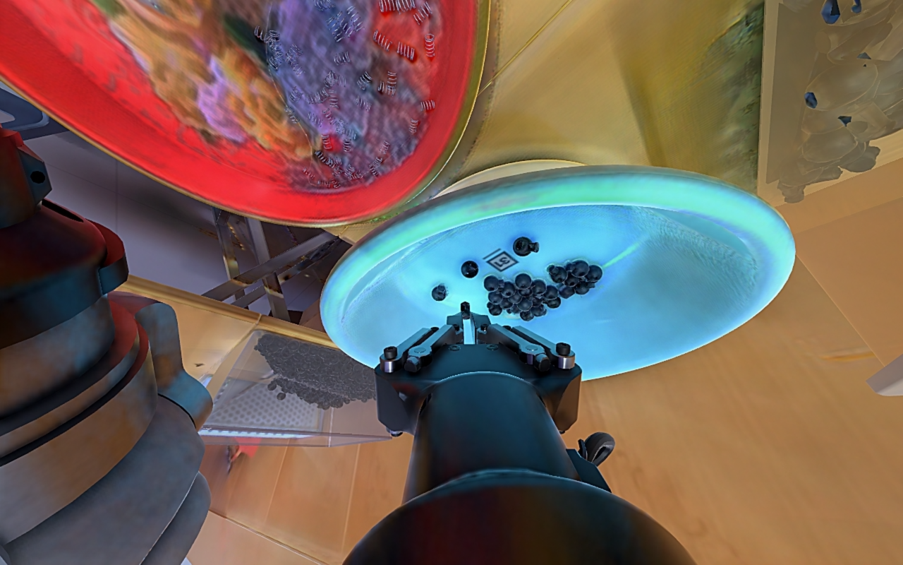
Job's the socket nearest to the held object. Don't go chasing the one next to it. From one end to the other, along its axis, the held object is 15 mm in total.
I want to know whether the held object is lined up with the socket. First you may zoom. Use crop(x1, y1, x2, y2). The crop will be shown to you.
crop(410, 240, 510, 340)
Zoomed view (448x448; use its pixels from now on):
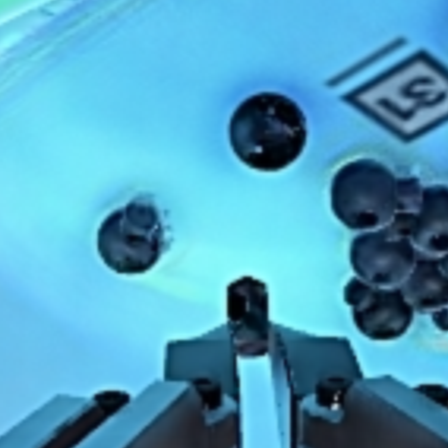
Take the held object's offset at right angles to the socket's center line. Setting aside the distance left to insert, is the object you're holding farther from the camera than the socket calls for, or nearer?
Nearer
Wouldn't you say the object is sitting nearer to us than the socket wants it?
Yes
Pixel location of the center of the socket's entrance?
(269, 156)
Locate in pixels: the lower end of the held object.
(246, 277)
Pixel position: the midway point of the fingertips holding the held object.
(248, 329)
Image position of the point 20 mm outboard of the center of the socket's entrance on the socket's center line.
(273, 232)
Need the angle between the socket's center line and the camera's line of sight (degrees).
53.9
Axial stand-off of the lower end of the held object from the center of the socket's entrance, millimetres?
36.3 mm
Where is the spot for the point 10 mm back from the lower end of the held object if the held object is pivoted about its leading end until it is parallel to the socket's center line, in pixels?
(248, 322)
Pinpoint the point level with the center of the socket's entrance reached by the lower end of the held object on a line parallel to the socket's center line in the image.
(240, 133)
